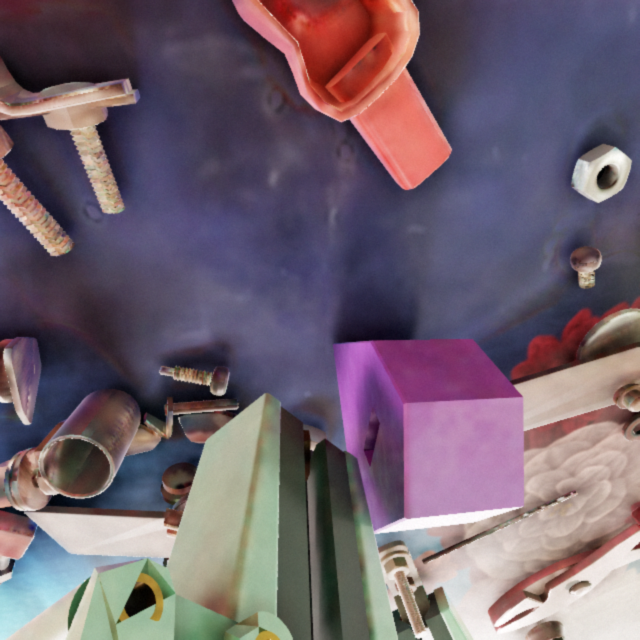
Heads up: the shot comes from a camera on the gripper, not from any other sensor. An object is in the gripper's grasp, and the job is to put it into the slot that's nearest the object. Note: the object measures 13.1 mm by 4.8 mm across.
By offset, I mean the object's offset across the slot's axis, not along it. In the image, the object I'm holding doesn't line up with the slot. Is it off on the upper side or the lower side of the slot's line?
lower
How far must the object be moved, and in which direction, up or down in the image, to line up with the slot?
3 mm up
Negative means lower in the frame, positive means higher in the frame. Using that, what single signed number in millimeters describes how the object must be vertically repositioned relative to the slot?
+3 mm
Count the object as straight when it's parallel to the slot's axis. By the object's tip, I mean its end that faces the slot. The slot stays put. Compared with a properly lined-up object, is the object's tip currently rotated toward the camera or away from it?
The tip is rotated 6° toward the camera.
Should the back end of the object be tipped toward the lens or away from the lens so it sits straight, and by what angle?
Toward the lens, 6°
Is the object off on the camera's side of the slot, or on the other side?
the other side
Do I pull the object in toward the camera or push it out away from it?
Pull it in toward the camera, 8 mm.
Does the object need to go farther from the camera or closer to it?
Closer to the camera, by 8 mm.
